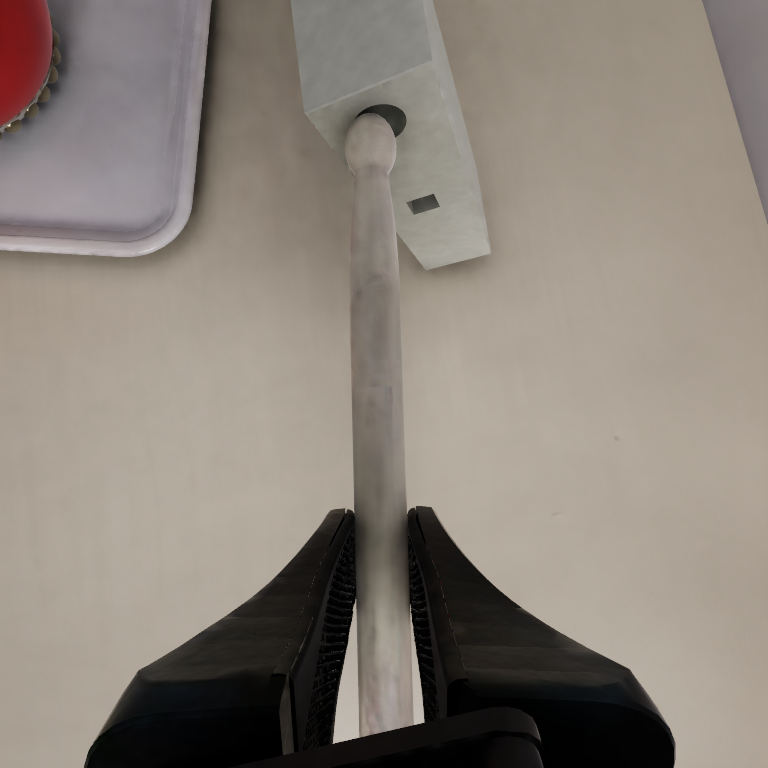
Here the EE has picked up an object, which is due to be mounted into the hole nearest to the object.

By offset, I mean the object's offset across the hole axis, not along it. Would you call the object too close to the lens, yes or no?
Yes

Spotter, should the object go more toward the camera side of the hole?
No

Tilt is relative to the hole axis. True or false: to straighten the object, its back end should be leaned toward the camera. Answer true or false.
true

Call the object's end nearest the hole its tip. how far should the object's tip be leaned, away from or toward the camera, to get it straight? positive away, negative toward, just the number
+2.3°

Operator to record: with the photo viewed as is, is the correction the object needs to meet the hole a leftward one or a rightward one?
Rightward

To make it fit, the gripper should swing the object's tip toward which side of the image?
Left

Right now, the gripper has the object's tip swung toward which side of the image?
Right

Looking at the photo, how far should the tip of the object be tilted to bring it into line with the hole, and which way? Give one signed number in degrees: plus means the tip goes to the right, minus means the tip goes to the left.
-6.3°
